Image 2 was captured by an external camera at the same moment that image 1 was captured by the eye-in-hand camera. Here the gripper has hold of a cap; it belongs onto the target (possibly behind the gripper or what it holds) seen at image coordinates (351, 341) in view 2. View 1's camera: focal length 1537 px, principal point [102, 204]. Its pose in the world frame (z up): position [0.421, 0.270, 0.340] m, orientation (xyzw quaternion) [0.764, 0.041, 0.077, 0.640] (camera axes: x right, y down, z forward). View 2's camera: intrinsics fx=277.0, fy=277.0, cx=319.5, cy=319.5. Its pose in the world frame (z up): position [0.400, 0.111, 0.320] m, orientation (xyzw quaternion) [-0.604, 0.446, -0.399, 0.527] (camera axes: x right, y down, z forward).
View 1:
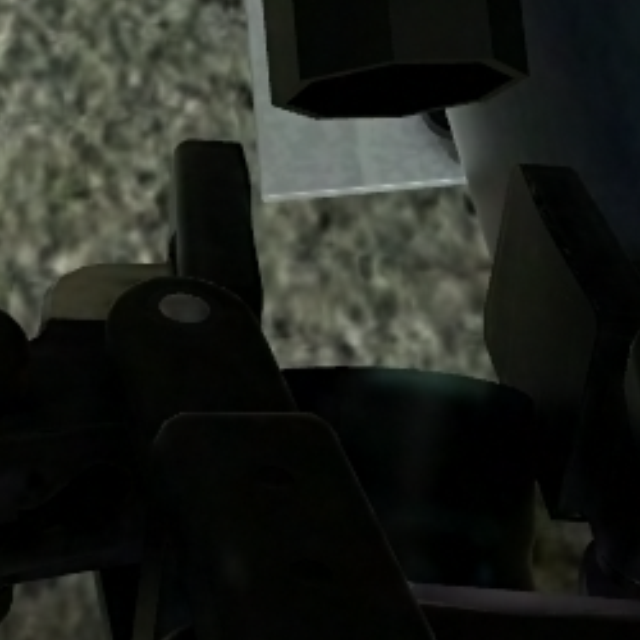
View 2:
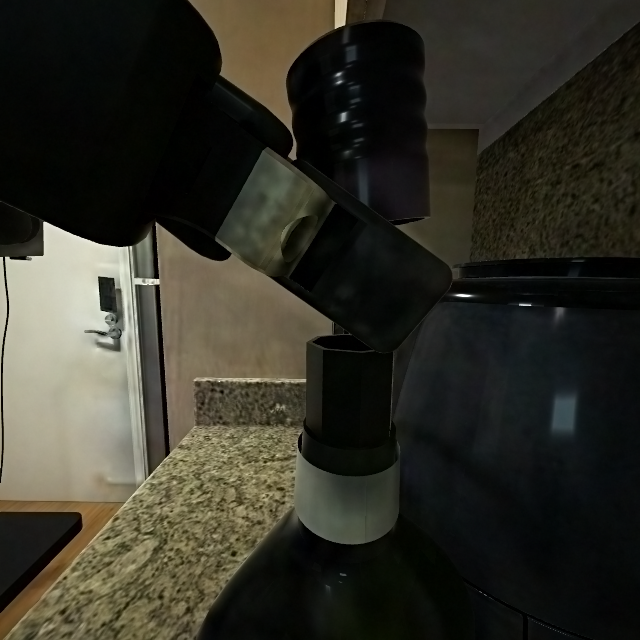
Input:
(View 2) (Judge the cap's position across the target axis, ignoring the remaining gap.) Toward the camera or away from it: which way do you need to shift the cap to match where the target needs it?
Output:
Away
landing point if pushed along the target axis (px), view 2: [362, 345]
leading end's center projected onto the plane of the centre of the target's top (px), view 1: [347, 101]
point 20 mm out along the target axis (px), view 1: [416, 285]
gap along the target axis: 30.9 mm
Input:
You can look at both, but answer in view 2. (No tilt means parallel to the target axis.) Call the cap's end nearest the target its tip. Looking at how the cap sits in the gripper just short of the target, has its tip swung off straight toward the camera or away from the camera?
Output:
Its tip has swung 8° away from the camera.
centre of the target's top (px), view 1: [397, 91]
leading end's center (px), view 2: [366, 228]
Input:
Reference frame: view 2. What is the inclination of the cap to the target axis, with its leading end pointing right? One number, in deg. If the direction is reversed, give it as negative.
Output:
8
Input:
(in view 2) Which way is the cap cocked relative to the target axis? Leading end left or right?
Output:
right
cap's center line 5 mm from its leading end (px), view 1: [374, 448]
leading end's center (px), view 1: [375, 399]
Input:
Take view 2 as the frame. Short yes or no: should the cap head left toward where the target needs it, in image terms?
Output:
Yes
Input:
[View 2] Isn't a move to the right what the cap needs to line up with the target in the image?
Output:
No
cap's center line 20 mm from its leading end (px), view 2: [357, 141]
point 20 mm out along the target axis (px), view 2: [353, 271]
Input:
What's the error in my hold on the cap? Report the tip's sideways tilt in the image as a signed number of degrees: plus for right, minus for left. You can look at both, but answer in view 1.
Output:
6°
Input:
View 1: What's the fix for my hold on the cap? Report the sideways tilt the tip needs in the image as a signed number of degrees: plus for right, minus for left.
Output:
-6°
